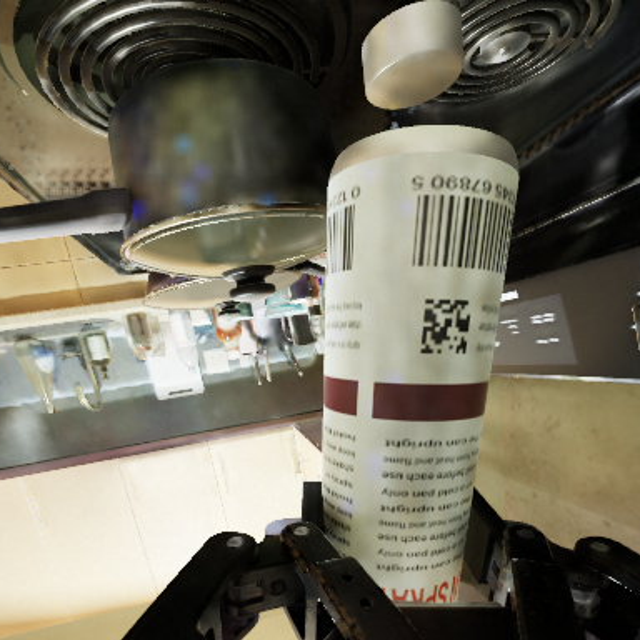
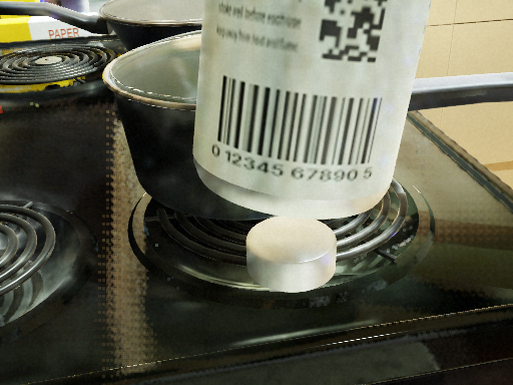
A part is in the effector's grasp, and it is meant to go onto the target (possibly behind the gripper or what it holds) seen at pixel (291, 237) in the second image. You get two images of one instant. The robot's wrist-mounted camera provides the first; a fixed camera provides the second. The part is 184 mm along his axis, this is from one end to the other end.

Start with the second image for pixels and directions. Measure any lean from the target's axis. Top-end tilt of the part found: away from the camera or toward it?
The top end is tilted 6° away from the camera.
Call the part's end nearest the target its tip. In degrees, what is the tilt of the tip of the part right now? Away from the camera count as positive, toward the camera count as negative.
-6°
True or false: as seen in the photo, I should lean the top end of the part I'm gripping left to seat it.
True
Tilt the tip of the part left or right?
Right
